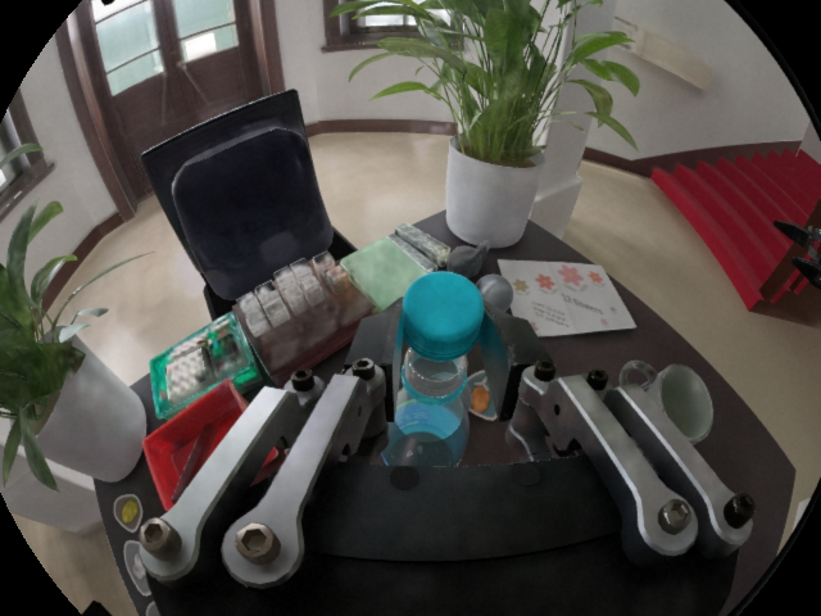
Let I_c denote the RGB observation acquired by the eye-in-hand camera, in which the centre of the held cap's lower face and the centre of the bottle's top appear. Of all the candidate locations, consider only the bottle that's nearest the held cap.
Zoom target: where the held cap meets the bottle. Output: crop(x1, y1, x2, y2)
crop(340, 260, 490, 410)
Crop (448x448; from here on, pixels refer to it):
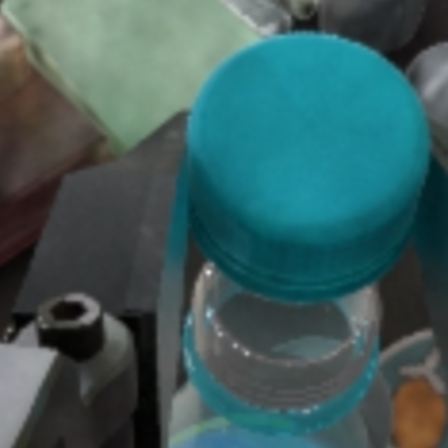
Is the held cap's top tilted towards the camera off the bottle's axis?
Yes
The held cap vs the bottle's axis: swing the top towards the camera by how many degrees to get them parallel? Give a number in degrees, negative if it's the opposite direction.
-8.9
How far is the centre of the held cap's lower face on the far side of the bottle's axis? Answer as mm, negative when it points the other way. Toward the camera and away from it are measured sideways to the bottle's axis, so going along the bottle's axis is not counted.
11
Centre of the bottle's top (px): [290, 290]
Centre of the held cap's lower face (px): [301, 192]
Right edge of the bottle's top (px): [378, 304]
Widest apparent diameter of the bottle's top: 177 px
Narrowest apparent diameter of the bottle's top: 154 px
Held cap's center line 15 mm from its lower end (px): [309, 136]
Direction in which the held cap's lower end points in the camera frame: [0.02, 0.50, 0.86]
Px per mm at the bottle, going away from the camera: 6.4
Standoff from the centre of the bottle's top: 7 mm
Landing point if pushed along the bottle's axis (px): [296, 223]
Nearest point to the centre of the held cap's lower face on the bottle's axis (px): [294, 262]
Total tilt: 8.9°
